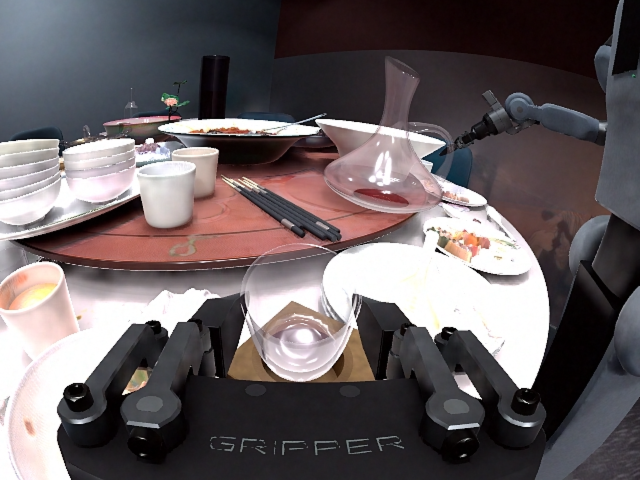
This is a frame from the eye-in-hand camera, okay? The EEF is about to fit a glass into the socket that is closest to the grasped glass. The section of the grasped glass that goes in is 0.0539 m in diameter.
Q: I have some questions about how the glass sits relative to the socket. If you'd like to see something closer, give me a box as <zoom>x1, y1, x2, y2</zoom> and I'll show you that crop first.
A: <zoom>170, 220, 430, 480</zoom>
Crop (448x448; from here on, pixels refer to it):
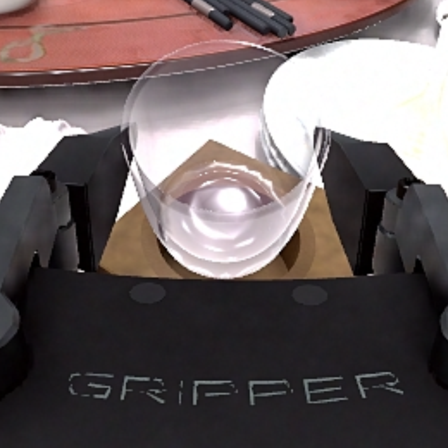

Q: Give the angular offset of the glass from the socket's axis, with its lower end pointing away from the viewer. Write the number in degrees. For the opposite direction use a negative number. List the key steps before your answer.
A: If it were straight, the glass would be seen about 43° from end-on
It's seen about 21° from end-on
Its upper end leans 43 - 21 = 22° toward the viewer, so its lower end points away from the viewer
=> 22

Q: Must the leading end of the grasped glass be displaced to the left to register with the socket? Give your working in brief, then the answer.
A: Lower end at (223, 216), socket at (228, 234)
Gap along the axis ≈ 10.3 mm
Pushed straight in, it lands at (221, 234)
Its miss has a component of 7.0 px to the left
Scale that way ≈ 2.61 px/mm
Offset = 7.0 / 2.61 = 2.7 mm
=> No

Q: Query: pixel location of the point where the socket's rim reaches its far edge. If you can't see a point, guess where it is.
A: (234, 185)

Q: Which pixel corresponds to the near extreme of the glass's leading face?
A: (217, 279)

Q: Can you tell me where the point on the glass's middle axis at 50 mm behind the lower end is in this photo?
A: (225, 153)

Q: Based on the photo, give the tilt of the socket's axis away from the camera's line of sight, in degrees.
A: 41°

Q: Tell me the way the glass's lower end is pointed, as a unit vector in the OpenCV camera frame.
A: [-0.07, 0.66, 0.75]

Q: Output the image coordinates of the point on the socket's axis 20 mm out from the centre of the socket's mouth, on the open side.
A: (233, 198)
